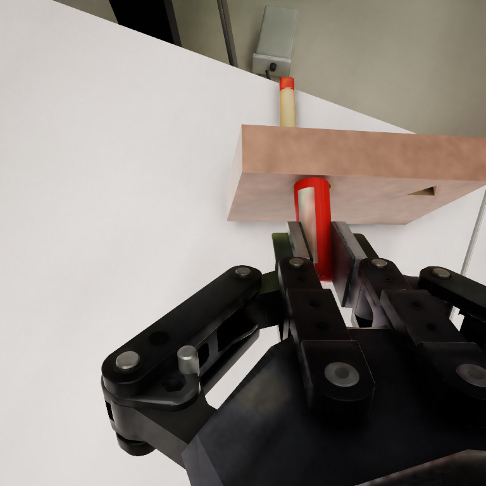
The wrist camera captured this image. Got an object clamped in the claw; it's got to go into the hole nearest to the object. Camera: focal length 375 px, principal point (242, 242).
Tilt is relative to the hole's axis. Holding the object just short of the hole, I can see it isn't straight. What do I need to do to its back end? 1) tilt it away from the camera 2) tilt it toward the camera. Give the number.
1
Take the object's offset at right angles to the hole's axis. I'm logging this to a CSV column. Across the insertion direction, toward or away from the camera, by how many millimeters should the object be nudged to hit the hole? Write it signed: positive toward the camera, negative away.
-8.7
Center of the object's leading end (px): (311, 184)
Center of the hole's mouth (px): (312, 188)
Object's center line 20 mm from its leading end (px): (313, 225)
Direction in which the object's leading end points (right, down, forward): [0.01, -0.96, 0.29]
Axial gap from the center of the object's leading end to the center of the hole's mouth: 1.7 mm
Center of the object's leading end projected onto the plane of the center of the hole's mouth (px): (311, 181)
